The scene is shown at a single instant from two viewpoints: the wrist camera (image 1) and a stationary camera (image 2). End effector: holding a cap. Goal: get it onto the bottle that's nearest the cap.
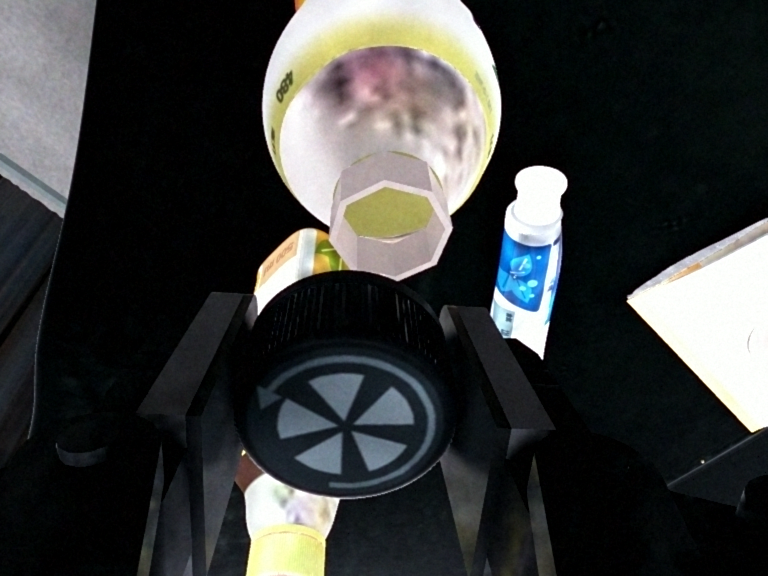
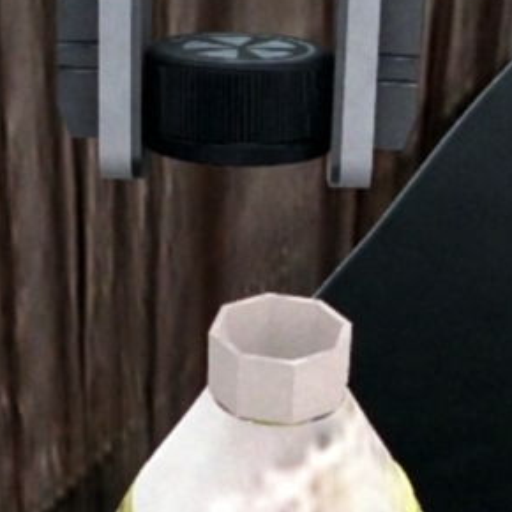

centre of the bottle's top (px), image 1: (390, 234)
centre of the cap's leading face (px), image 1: (348, 355)
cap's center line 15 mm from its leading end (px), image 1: (346, 420)
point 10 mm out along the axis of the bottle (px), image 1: (392, 263)
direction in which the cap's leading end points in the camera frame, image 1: [-0.03, -0.51, 0.86]
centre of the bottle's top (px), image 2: (281, 327)
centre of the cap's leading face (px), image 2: (239, 143)
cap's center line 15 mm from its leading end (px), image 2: (240, 54)
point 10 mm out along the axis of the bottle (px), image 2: (283, 278)
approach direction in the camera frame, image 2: [-0.06, 0.85, 0.52]
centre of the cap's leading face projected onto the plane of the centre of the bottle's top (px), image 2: (235, 325)
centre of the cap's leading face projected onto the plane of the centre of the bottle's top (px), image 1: (351, 231)

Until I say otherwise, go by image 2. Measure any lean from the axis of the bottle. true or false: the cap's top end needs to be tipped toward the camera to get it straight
true

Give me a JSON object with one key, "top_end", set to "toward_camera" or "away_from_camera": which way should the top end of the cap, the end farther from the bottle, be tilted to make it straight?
{"top_end": "toward_camera"}

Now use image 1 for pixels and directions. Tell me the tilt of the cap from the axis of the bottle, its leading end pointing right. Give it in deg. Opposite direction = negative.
0
